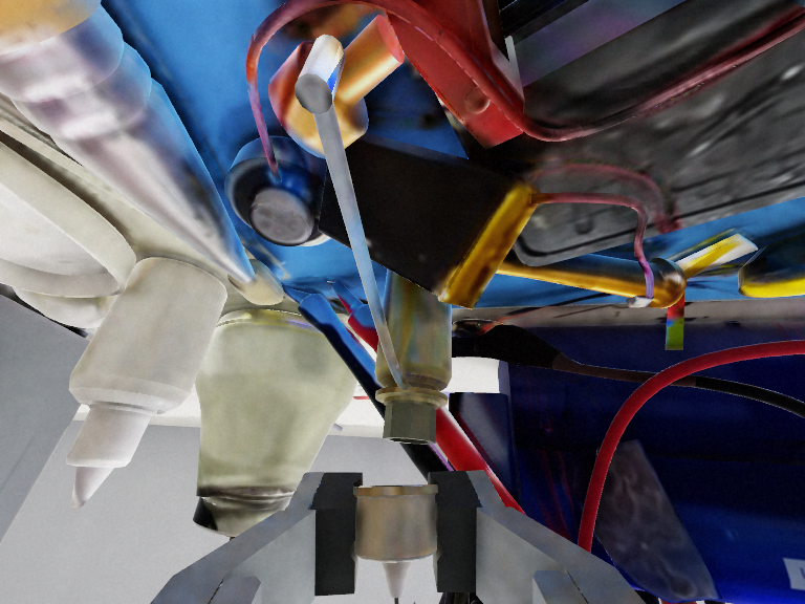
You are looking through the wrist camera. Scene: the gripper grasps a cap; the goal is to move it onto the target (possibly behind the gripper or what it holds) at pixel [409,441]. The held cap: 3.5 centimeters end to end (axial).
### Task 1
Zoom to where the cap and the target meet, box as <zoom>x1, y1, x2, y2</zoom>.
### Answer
<zoom>200, 304, 500, 604</zoom>
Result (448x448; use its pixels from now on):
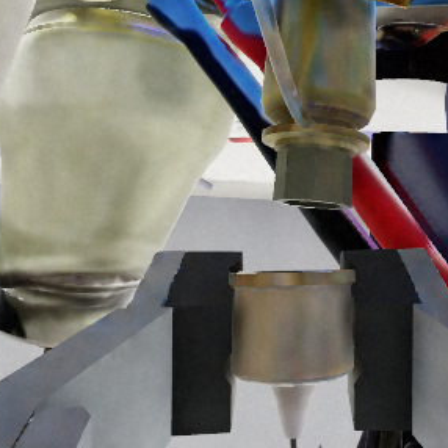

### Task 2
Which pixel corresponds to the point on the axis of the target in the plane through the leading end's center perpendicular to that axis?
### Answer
(308,272)

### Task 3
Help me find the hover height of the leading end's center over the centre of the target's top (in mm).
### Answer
10 mm

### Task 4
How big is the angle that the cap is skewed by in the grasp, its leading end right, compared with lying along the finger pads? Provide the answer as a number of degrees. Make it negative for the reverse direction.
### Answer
0

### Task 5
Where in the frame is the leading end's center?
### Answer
(292,271)

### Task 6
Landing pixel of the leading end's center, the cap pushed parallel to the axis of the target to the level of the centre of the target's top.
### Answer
(297,201)

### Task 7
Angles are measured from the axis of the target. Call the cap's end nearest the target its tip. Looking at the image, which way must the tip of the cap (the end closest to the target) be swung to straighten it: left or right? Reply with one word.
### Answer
right

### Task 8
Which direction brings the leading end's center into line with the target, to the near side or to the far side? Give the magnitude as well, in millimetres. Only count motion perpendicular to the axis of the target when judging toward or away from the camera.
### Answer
Hard to tell from this view: somewhere between 1 mm to the far side and 13 mm to the far side. I'd look again from closer, or from another side.

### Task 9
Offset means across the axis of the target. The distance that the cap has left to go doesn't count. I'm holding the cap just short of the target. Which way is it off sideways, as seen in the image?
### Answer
Left.

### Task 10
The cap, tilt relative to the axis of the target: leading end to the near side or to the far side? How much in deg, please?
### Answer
0 degrees

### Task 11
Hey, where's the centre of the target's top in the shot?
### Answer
(312,204)

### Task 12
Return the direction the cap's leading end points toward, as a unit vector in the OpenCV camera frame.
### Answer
[-0.02, -0.87, 0.50]

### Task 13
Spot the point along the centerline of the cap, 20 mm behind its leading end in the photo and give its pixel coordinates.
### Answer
(292,443)
